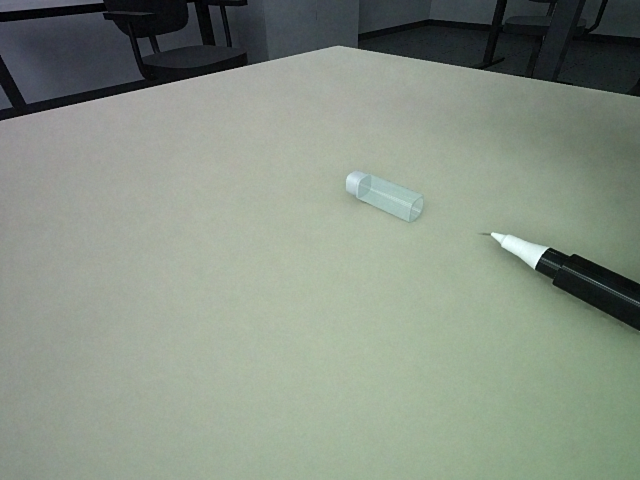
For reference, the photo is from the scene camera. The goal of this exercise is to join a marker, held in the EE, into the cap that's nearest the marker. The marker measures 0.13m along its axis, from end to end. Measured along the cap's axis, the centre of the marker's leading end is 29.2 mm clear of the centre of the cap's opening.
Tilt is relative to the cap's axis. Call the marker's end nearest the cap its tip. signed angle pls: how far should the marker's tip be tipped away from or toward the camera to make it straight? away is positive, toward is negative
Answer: -7°
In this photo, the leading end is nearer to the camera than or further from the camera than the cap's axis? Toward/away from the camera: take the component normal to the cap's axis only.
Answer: Nearer
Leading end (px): (491, 233)
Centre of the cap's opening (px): (416, 208)
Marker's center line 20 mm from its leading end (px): (551, 263)
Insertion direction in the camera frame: [-0.72, -0.42, 0.55]
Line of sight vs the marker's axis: 72°
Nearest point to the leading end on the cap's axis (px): (489, 239)
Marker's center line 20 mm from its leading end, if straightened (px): (554, 259)
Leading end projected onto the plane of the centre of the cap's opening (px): (416, 202)
